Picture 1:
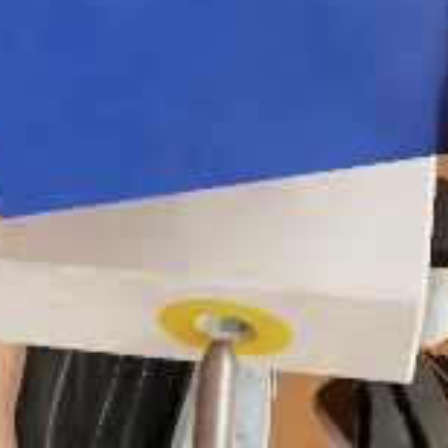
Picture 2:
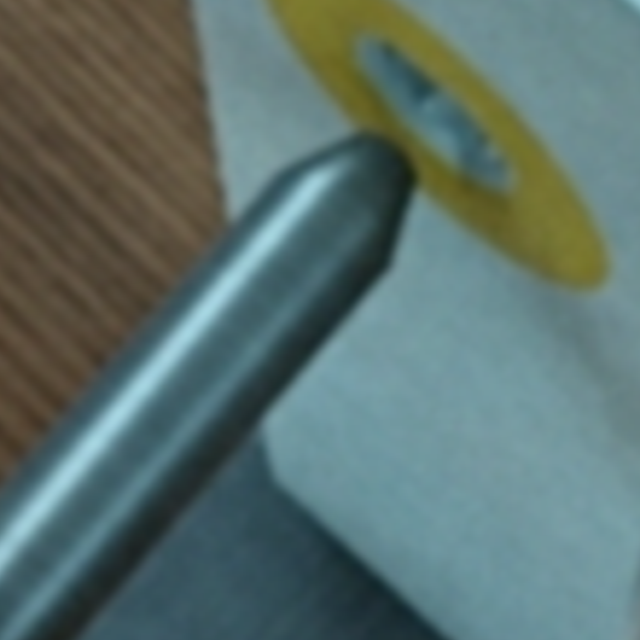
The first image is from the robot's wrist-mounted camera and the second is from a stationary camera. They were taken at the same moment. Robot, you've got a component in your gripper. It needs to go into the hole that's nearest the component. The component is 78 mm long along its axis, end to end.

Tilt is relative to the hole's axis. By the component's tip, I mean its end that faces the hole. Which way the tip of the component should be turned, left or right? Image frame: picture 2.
It should be turned to the right.
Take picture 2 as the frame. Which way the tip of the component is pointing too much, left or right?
It points too much to the left.
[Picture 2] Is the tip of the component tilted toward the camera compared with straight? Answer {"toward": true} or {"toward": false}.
{"toward": false}
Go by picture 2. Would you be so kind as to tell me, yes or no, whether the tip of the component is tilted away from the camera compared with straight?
Yes
